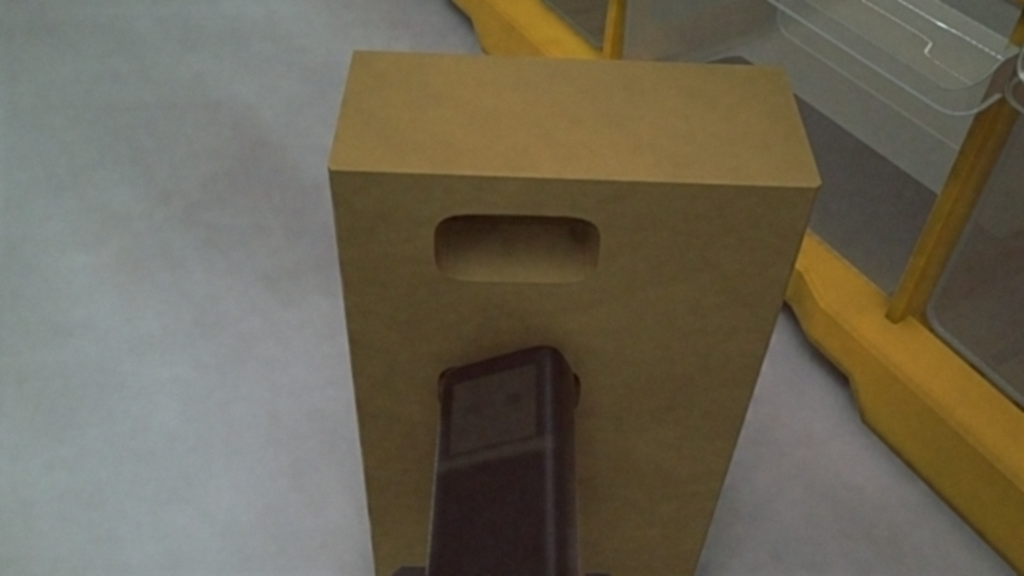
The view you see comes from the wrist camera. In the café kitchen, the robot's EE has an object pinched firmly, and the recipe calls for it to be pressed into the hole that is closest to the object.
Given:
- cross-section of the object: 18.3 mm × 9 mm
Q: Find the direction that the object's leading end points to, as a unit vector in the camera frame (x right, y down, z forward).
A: [0.02, -0.72, 0.70]

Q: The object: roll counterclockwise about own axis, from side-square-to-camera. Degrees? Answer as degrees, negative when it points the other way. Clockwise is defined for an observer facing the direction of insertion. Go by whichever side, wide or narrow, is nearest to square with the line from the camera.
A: 23

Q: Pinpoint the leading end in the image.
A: [507, 370]

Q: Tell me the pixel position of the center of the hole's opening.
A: [508, 392]

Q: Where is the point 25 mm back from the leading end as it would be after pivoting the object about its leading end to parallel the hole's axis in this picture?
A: [504, 525]

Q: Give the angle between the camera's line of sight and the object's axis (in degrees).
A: 50 degrees

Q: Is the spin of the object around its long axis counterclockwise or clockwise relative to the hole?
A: Counterclockwise

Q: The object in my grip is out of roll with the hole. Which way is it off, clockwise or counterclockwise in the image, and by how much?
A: Counterclockwise, by 24°.

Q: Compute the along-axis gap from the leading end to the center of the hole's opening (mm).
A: 1 mm

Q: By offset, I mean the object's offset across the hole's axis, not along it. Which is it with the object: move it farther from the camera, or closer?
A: Move it farther from the camera, 6 mm.

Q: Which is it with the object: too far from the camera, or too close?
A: Too close to the camera, 6 mm.

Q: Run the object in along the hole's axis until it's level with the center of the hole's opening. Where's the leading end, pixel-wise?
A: [507, 363]

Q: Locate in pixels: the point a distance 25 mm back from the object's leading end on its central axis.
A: [503, 527]

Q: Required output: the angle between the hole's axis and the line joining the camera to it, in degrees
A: 51 degrees
